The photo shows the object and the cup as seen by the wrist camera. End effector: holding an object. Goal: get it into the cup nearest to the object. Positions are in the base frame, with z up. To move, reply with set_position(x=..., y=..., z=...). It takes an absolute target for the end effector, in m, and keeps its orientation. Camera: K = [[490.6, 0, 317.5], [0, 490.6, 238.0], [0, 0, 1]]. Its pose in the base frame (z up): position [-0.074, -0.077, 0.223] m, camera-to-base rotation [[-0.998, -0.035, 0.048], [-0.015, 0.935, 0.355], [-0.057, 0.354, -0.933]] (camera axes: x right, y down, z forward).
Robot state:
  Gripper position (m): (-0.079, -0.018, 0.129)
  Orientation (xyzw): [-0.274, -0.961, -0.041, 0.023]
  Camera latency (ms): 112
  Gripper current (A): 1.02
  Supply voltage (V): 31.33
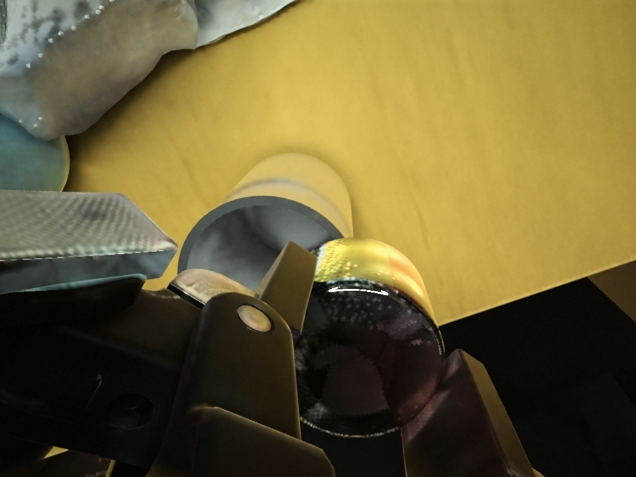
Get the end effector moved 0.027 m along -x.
set_position(x=-0.106, y=-0.018, z=0.129)
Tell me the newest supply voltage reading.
31.33 V
